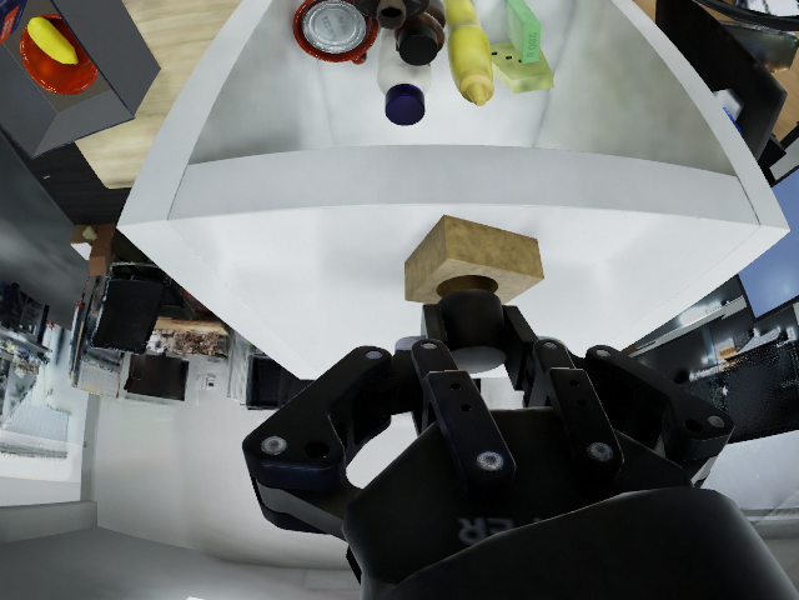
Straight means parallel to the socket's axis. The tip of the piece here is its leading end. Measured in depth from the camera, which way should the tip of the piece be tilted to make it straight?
Toward the camera
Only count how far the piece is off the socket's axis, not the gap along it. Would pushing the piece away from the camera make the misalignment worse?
No
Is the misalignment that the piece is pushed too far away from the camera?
No
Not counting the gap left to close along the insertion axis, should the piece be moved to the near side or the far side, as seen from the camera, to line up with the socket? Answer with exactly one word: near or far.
far
